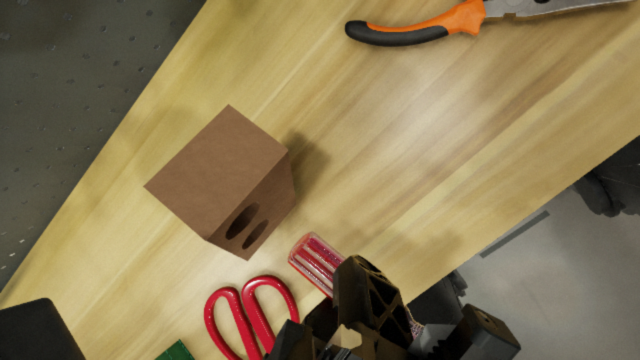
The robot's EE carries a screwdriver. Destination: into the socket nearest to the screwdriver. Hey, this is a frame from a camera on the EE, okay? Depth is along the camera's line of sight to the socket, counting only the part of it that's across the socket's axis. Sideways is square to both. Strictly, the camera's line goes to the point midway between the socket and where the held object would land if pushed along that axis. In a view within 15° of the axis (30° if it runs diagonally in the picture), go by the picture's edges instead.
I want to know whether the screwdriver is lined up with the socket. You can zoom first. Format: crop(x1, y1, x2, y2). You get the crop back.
crop(190, 150, 370, 330)
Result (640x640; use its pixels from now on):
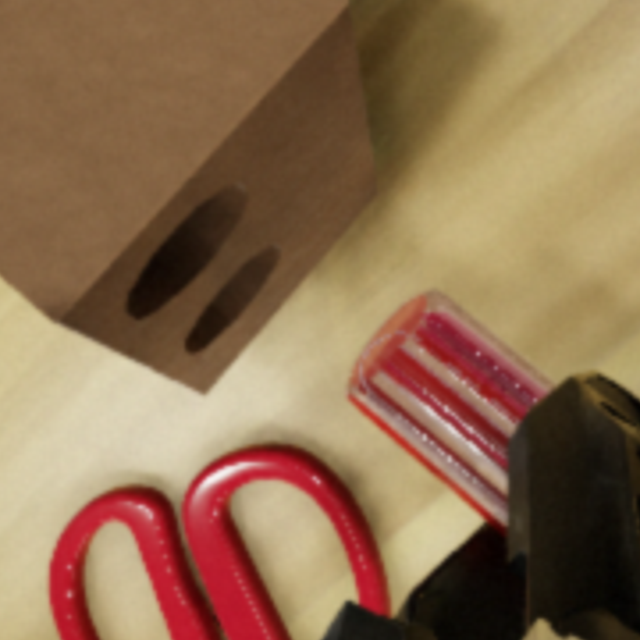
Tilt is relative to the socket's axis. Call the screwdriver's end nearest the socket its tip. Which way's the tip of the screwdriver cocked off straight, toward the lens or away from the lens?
Away
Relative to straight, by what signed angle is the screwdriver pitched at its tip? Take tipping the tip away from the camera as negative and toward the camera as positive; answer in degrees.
-7°
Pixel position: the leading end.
[385, 337]
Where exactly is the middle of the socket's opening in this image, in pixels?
[189, 250]
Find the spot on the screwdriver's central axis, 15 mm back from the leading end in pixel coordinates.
[461, 400]
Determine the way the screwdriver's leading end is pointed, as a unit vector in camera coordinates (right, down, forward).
[-0.77, -0.56, 0.30]
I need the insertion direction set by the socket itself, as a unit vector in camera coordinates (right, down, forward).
[-0.78, -0.60, 0.18]
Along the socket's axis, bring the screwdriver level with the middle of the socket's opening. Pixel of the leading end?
[228, 208]
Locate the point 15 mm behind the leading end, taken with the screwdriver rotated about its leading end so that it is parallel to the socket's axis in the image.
[462, 400]
